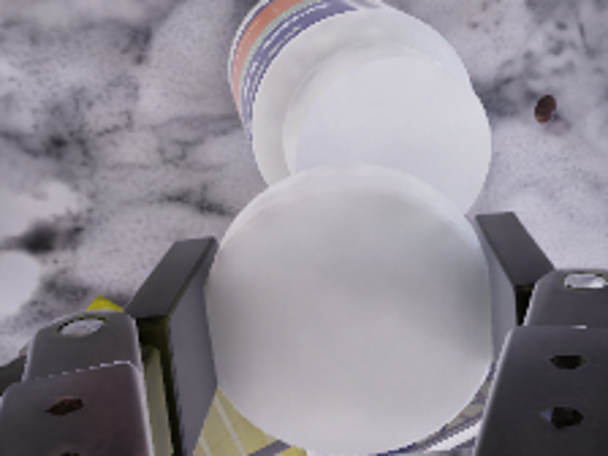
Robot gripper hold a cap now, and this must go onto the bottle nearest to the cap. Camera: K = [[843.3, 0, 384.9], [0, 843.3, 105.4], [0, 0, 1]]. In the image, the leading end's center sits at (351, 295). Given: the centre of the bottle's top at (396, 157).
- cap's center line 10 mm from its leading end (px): (350, 325)
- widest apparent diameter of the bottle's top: 204 px
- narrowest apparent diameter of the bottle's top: 184 px
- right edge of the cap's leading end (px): (491, 294)
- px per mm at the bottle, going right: 4.9
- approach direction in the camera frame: [-0.25, -0.24, 0.94]
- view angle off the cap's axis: 27°
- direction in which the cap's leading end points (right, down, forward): [-0.02, -0.25, 0.97]
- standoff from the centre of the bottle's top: 29 mm
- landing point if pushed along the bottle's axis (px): (320, 228)
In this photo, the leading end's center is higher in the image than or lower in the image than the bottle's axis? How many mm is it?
lower, 14 mm
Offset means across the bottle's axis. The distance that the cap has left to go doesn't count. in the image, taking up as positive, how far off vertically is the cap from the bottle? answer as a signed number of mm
-14 mm
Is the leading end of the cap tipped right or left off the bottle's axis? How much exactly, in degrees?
right, 13°
